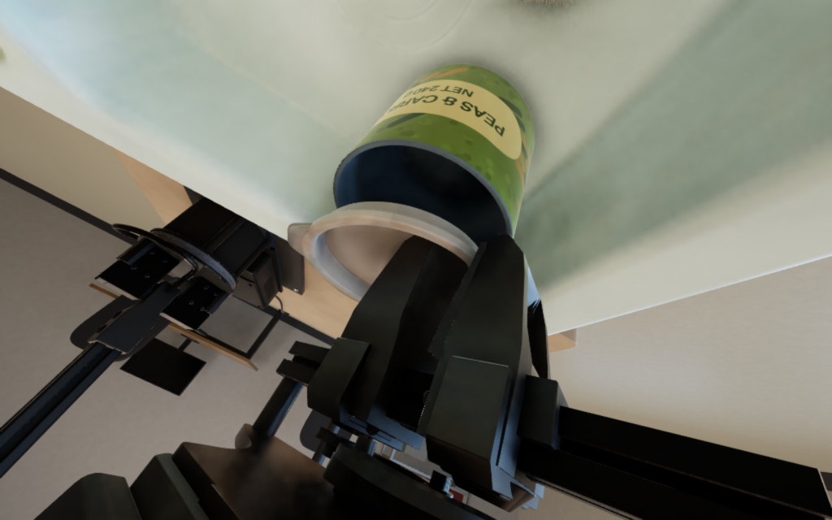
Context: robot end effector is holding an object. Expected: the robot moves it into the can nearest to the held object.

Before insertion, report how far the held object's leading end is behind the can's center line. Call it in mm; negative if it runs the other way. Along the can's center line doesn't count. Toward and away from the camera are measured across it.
10.4
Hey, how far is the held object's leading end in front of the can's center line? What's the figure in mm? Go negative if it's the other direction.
-10.4
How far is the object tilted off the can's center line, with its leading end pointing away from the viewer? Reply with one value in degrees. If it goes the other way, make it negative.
-1
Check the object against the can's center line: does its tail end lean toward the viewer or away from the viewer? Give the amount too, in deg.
away, 1°
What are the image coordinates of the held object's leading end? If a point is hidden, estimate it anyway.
(403, 259)
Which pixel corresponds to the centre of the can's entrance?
(416, 228)
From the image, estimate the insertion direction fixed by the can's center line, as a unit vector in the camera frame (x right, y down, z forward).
[0.35, -0.75, 0.56]
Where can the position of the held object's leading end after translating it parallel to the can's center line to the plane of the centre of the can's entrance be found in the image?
(410, 245)
